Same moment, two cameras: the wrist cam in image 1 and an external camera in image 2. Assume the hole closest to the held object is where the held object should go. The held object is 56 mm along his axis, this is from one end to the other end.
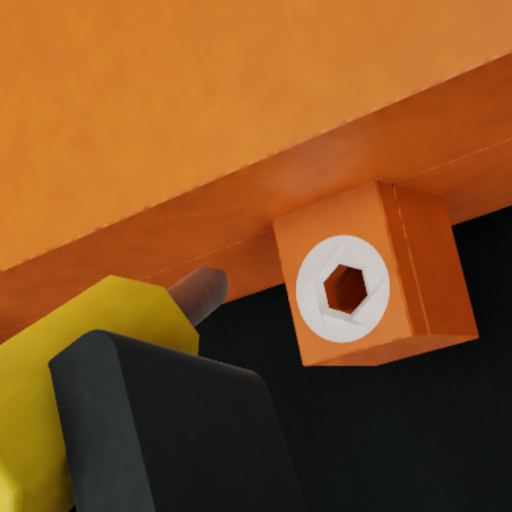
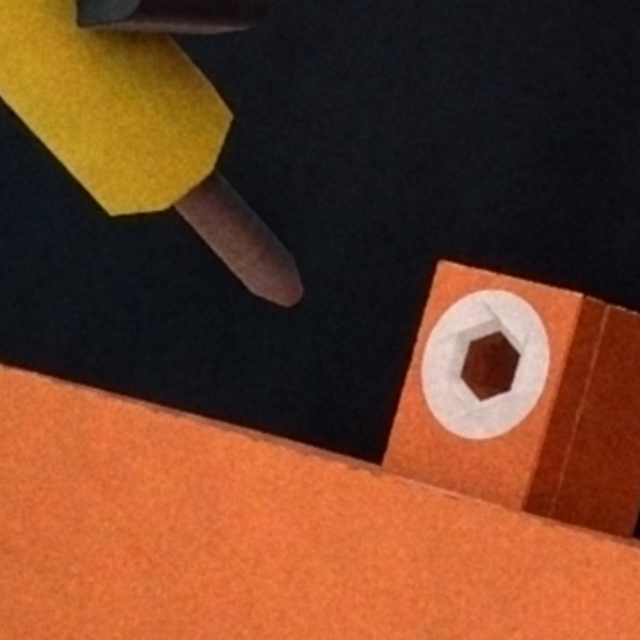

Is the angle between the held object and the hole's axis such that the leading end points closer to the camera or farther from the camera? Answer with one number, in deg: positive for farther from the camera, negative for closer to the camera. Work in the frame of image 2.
-8
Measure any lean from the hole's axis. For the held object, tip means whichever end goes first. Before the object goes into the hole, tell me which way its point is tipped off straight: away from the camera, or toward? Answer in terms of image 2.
Toward
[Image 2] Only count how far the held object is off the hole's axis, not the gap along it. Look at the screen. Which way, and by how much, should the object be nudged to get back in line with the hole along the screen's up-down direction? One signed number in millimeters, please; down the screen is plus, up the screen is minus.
+1 mm
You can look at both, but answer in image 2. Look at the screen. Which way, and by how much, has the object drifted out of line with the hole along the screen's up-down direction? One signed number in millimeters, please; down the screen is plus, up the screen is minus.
-1 mm
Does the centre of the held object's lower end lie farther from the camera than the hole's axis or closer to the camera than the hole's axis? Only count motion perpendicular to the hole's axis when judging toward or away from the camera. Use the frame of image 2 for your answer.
Farther
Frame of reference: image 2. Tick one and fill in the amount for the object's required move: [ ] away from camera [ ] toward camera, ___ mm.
Toward camera, 2 mm
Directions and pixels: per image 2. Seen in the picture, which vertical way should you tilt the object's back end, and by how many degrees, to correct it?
Down, 23°
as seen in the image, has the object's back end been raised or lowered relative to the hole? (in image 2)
it's been raised.
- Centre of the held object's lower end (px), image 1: [220, 277]
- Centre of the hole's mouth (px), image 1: [341, 288]
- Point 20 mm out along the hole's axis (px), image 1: [259, 280]
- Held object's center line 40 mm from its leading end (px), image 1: [45, 414]
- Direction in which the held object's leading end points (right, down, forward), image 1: [0.43, -0.29, 0.86]
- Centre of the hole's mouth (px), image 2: [485, 364]
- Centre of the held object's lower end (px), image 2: [293, 297]
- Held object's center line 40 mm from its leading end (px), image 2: [55, 31]
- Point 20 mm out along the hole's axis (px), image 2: [370, 328]
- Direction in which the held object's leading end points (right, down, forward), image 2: [0.54, 0.53, 0.65]
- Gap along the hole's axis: 31 mm
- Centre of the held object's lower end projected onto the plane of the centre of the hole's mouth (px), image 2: [472, 353]
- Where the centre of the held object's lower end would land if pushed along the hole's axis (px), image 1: [353, 290]
